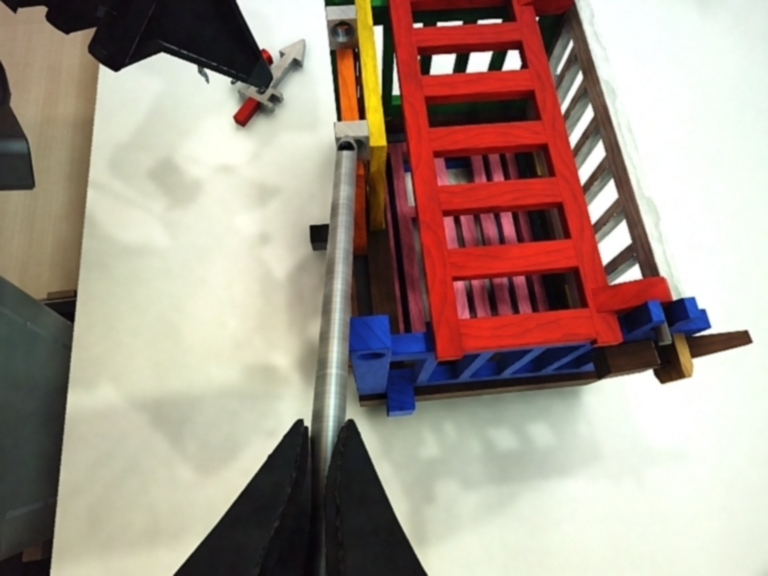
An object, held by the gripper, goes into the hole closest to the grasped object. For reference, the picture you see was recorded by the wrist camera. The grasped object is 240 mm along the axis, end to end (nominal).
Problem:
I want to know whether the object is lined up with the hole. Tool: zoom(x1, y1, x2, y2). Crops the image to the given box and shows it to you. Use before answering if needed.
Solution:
zoom(270, 40, 430, 200)
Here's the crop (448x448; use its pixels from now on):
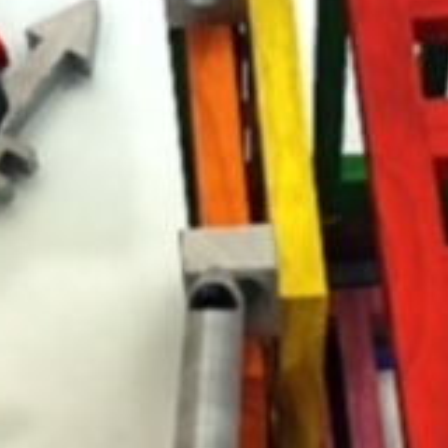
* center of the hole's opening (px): [232, 299]
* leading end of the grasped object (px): [216, 279]
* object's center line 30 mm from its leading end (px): [207, 413]
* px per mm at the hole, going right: 6.7
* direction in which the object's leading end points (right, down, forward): [-0.01, -0.76, 0.65]
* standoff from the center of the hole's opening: 5.0 mm
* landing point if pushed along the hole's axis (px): [214, 250]
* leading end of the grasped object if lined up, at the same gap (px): [235, 327]
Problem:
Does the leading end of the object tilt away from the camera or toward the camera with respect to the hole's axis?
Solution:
away
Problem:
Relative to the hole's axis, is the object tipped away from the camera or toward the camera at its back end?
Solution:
toward
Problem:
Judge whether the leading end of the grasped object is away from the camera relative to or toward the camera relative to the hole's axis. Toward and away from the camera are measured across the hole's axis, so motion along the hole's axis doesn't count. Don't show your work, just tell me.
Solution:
toward
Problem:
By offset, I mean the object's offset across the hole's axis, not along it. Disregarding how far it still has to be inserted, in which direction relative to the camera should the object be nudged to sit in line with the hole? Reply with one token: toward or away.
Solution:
away
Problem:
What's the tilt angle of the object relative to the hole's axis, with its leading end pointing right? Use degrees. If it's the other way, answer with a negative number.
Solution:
5
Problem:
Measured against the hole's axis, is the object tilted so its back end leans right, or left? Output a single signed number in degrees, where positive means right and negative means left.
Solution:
-5
